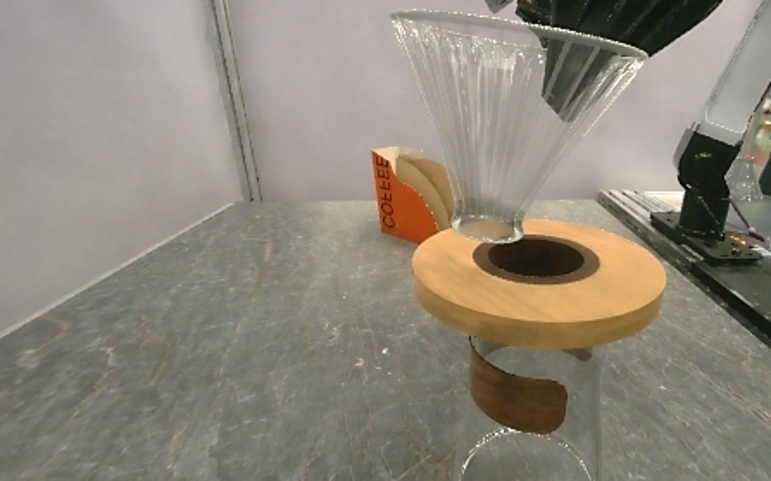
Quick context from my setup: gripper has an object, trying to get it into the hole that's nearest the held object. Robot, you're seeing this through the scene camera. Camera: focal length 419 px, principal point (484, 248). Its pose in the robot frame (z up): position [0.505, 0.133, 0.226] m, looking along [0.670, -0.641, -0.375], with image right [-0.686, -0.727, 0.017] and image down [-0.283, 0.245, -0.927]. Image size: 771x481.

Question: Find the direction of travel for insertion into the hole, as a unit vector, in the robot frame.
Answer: [0.00, 0.00, -1.00]
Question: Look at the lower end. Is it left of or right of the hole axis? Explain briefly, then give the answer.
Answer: Lower end at (486, 229), hole at (535, 255)
Gap along the axis ≈ 16.7 mm
Pushed straight in, it lands at (486, 262)
Its miss has a component of 48.6 px left
Scale that way ≈ 2.08 px/mm
Offset = 48.6 / 2.08 = 23.4 mm
Final answer: left
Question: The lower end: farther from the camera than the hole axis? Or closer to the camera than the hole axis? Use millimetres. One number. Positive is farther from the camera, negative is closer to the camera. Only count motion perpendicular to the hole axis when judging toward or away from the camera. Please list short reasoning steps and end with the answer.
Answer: Lower end at (486, 229), hole at (535, 255)
Gap along the axis ≈ 16.7 mm
Pushed straight in, it lands at (486, 262)
Its miss has a component of 9.3 px closer to the camera
Scale that way ≈ 0.82 px/mm
Offset = 9.3 / 0.82 = 11.3 mm
Final answer: -11.3
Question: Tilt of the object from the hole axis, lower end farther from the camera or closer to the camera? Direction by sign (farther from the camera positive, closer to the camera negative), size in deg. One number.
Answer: 1
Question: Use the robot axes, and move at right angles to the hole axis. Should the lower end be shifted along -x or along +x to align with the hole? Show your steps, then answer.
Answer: Move right ≈ 23.3 mm, along [-0.74, -0.67, 0.00]
Move farther from the camera ≈ 11.3 mm, along [0.67, -0.74, 0.00]
x: 23.3 × -0.74 + 11.3 × 0.67 = -9.7 mm
Final answer: -x
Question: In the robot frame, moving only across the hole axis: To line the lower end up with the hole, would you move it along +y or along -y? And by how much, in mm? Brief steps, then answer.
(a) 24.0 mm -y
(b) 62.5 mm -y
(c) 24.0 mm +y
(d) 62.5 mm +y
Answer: Move right ≈ 23.3 mm, along [-0.74, -0.67, 0.00]
Move farther from the camera ≈ 11.3 mm, along [0.67, -0.74, 0.00]
y: 23.3 × -0.67 + 11.3 × -0.74 = -24.0 mm
Final answer: a
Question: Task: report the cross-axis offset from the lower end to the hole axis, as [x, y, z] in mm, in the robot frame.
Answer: [-9.7, -24.0, 0.0]
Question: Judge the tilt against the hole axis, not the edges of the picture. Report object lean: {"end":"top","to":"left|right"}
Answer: {"end":"top","to":"right"}
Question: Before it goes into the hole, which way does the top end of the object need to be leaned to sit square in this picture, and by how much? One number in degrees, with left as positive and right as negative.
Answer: 8°
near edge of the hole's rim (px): (537, 276)
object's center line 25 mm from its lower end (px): (495, 175)
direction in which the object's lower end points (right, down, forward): [-0.15, 0.91, 0.39]
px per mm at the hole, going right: 2.0
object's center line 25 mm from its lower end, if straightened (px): (488, 174)
